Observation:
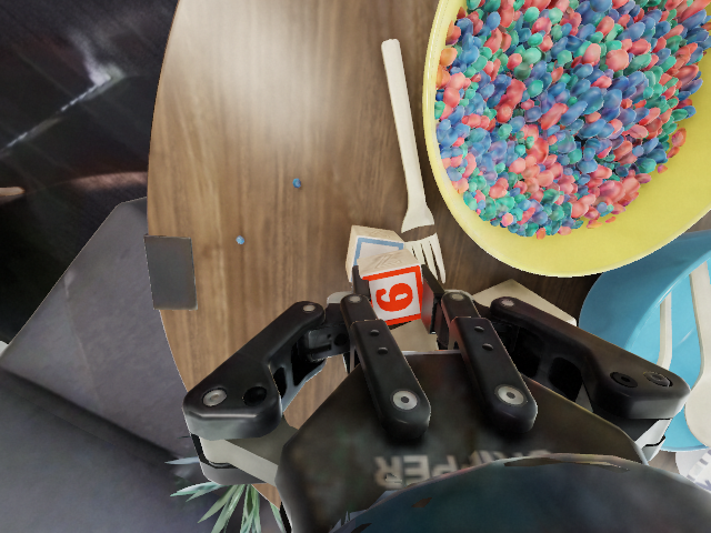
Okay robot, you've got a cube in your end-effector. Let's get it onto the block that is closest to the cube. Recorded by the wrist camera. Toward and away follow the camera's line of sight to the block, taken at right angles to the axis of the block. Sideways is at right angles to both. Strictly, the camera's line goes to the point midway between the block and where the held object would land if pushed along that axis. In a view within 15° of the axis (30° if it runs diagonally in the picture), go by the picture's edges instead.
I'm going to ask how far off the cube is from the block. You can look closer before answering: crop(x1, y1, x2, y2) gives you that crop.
crop(320, 210, 440, 330)
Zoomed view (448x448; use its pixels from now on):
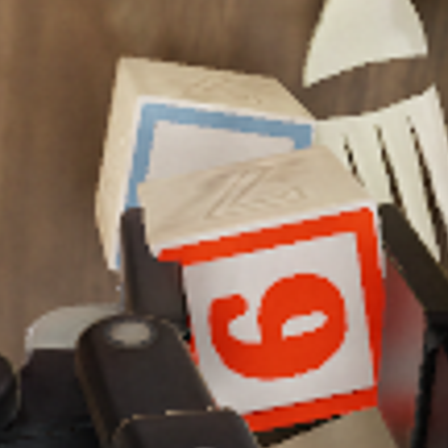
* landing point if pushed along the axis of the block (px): (236, 235)
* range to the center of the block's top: 18.5 cm
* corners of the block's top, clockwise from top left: (142, 101), (316, 125), (280, 289), (112, 271)
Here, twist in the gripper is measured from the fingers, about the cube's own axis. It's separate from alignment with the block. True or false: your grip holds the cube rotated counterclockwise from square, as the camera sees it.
True
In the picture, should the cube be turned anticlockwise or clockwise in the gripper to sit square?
clockwise
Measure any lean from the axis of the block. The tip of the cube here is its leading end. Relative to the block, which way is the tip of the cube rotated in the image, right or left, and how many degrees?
Right, 2 degrees
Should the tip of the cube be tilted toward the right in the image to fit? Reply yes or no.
no
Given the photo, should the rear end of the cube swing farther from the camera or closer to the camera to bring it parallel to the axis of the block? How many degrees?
farther, 4 deg
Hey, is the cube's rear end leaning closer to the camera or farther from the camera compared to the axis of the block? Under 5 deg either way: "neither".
neither
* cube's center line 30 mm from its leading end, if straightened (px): (294, 335)
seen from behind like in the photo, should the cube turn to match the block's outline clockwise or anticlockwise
clockwise
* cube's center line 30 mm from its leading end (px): (281, 328)
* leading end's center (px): (246, 252)
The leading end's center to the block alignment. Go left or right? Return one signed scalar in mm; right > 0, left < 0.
-0.3
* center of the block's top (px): (213, 198)
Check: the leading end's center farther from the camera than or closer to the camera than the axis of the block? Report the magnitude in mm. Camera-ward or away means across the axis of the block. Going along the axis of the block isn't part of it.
farther, 7.5 mm
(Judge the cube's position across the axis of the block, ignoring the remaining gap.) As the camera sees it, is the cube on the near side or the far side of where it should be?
the far side
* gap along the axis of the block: 7.7 mm
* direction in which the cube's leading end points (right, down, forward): [-0.06, -0.30, 0.95]
